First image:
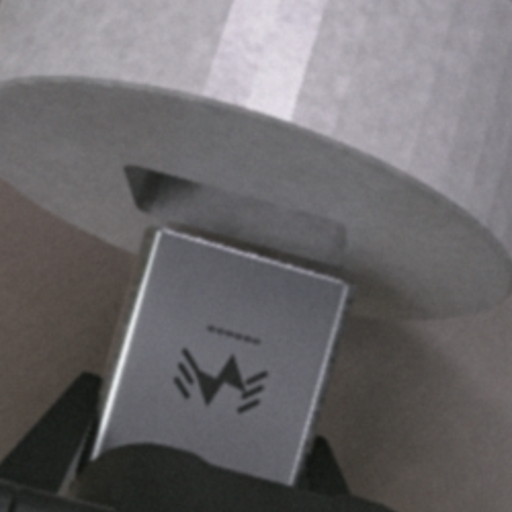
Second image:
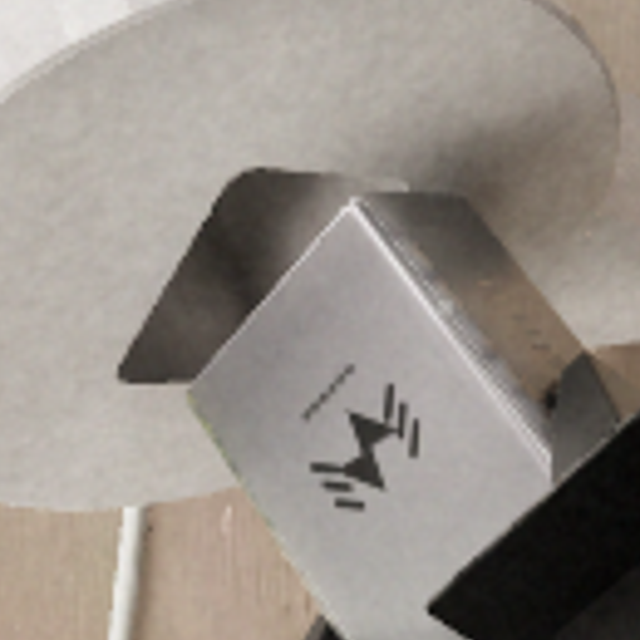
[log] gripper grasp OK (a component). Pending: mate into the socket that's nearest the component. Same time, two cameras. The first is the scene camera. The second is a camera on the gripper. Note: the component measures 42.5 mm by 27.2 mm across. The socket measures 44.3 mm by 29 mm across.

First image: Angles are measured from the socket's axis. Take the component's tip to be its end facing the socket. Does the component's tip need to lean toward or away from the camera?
It needs to lean away from the camera.

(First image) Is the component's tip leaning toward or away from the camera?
It's leaning toward the camera.

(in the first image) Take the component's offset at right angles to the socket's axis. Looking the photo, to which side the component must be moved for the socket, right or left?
Left

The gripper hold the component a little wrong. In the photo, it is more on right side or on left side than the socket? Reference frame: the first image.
Right side

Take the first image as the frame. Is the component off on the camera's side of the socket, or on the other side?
the other side
